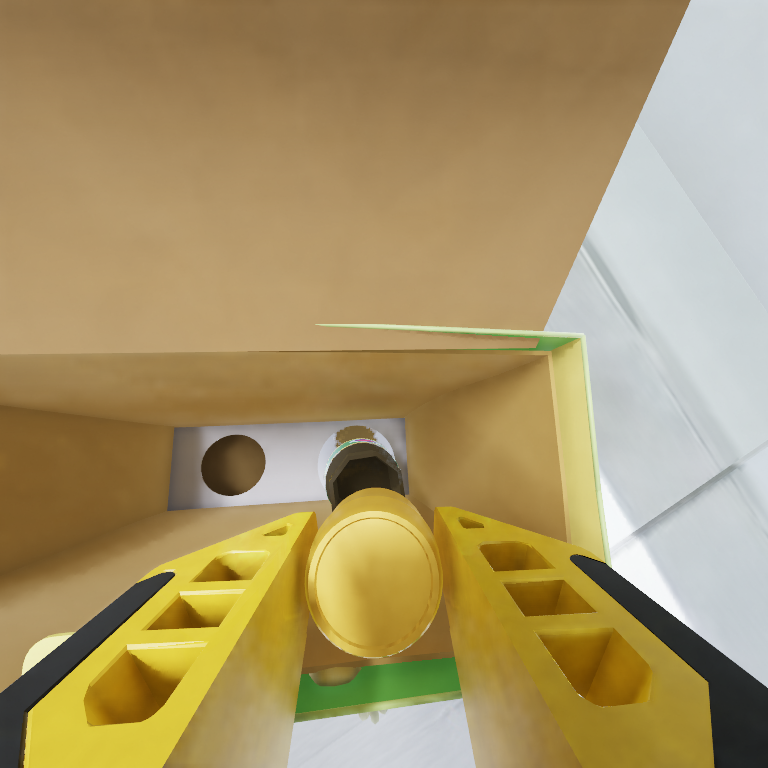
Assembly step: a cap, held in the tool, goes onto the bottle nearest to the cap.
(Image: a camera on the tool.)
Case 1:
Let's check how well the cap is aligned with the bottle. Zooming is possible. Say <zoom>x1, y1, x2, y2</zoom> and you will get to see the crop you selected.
<zoom>190, 430, 490, 730</zoom>
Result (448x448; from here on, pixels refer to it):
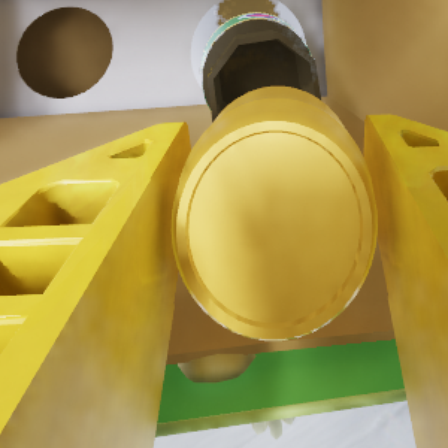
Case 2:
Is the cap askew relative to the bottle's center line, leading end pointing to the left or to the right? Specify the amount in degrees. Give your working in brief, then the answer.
Leading end at [277, 165]
30 mm back along its center line: [274, 215]
If it were straight, that would be at [293, 223]
The difference has a component of 18.1 px to the left
At about 6.27 px/mm, that's 18.1 / 6.27 = 2.9 mm
Its back end leans asin(2.9 / 30) = 6° that way, so its leading end points to the right
Final answer: Right, 6 degrees
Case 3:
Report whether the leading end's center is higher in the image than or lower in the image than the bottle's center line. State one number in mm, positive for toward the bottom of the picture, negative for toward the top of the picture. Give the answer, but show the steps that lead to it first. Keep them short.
Leading end at [277, 165], bottle at [265, 91]
Gap along the axis ≈ 6.1 mm
Pushed straight on, it lands at [275, 157]
Its miss has a component of 66.1 px toward the bottom of the picture
Scale that way ≈ 4.47 px/mm
Offset = 66.1 / 4.47 = 14.8 mm
Final answer: 14.8
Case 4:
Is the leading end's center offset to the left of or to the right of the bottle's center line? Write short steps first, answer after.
Leading end at [277, 165], bottle at [265, 91]
Gap along the axis ≈ 6.1 mm
Pushed straight on, it lands at [275, 157]
Its miss has a component of 10.4 px to the right
Scale that way ≈ 4.21 px/mm
Offset = 10.4 / 4.21 = 2.5 mm
Final answer: Right
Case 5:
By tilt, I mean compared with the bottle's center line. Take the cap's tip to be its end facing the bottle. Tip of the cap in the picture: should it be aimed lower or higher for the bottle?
higher
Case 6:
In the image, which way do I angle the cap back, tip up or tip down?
Tip up
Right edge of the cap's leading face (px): [353, 164]
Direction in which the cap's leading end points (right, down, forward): [-0.01, 0.22, 0.98]
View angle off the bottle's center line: 9 degrees
